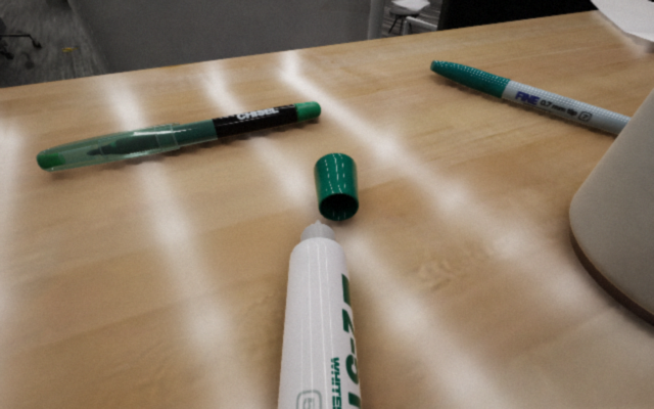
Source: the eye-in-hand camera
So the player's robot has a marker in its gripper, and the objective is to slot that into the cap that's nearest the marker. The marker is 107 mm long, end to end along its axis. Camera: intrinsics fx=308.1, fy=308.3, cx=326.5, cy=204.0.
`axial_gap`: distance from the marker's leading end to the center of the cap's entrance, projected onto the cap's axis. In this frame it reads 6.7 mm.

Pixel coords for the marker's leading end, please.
[318, 221]

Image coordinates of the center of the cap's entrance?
[338, 207]

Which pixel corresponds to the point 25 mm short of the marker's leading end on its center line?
[318, 281]

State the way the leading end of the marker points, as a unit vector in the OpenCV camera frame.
[-0.03, -0.65, 0.76]

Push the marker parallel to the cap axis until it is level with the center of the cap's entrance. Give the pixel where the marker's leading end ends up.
[317, 207]

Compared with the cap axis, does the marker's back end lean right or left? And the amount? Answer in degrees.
1° left

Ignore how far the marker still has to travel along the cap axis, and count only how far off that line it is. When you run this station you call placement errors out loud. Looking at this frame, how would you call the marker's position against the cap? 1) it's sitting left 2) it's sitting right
1

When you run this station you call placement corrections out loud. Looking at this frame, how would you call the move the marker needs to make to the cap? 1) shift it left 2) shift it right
2

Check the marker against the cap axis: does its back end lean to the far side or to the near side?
near side
